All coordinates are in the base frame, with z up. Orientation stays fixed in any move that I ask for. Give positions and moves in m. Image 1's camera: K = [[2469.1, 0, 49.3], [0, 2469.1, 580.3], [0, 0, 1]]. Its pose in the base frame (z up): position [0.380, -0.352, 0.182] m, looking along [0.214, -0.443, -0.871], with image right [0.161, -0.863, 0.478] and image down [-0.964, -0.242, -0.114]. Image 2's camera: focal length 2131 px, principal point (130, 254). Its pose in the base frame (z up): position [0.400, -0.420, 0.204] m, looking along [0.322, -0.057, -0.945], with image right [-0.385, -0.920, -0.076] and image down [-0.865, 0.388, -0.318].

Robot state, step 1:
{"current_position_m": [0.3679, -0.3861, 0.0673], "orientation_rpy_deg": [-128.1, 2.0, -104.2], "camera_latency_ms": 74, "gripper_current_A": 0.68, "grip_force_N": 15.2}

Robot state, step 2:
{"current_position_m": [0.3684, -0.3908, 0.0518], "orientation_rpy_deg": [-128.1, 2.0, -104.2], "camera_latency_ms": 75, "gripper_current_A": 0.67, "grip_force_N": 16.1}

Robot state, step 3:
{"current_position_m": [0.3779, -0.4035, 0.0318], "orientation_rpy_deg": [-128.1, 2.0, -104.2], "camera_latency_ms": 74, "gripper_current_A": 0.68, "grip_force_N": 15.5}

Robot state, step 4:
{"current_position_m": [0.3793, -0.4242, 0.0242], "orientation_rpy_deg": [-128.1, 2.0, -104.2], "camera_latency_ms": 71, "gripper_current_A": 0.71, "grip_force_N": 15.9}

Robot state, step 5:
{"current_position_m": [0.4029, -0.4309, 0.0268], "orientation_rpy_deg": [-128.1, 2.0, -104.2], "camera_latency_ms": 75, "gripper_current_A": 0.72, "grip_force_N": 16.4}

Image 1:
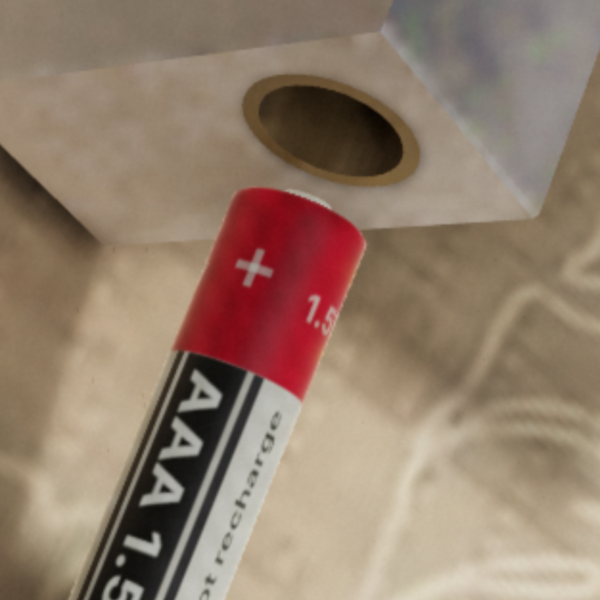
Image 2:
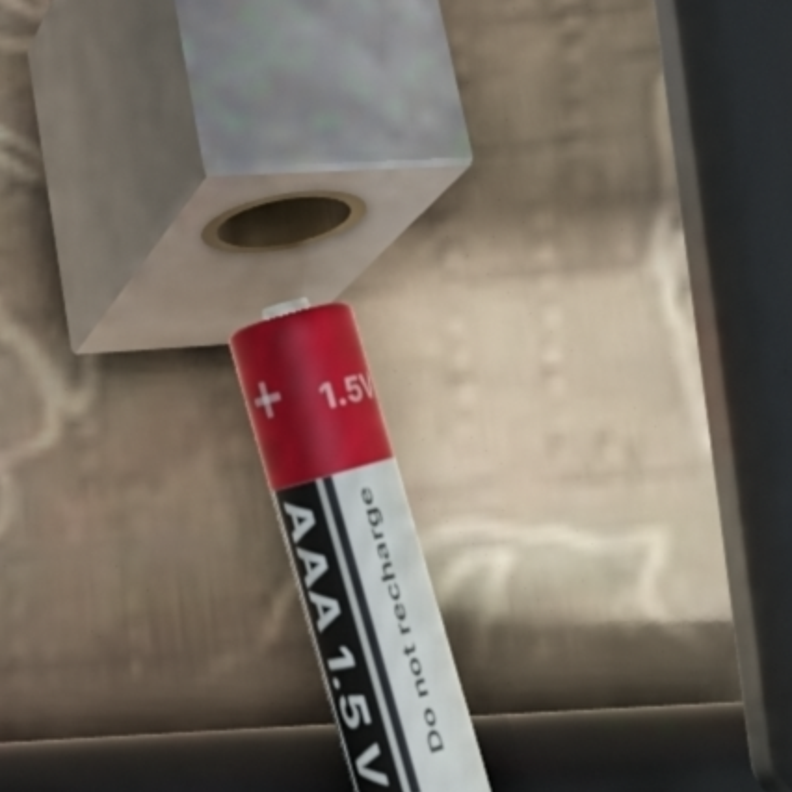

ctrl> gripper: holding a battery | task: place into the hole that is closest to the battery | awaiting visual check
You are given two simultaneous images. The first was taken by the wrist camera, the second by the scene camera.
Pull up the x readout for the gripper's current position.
0.4029
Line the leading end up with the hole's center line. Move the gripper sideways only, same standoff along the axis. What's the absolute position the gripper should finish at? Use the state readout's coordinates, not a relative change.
[0.4026, -0.4322, 0.0232]
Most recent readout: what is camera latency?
75 ms
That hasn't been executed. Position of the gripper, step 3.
[0.3779, -0.4035, 0.0318]
